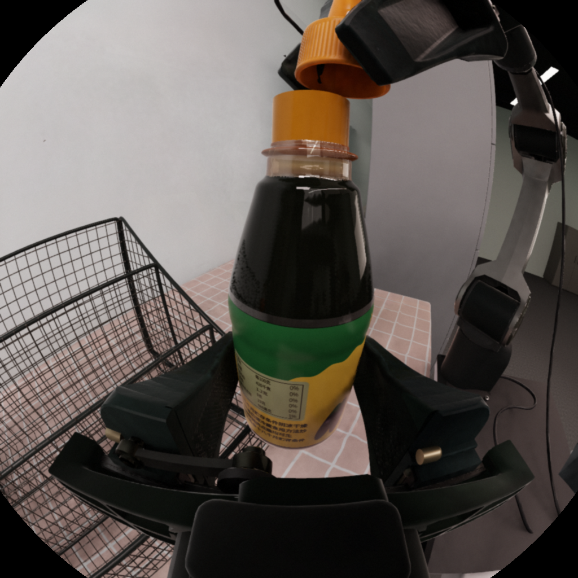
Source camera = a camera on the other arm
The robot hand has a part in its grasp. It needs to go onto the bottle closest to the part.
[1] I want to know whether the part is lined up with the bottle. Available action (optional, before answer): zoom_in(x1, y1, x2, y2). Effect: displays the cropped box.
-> zoom_in(230, 0, 460, 230)
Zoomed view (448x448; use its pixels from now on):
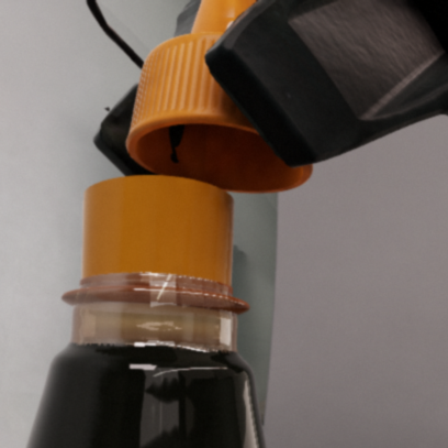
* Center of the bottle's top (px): (158, 198)
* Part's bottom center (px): (218, 161)
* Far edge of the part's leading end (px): (213, 190)
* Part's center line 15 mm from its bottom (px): (226, 95)
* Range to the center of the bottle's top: 8.8 cm
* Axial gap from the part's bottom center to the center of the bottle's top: 8.2 mm
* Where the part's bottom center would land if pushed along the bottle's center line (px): (218, 202)

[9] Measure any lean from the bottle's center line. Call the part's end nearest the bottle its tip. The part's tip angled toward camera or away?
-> toward

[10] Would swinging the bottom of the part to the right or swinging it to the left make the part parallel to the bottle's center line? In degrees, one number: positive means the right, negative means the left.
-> +5
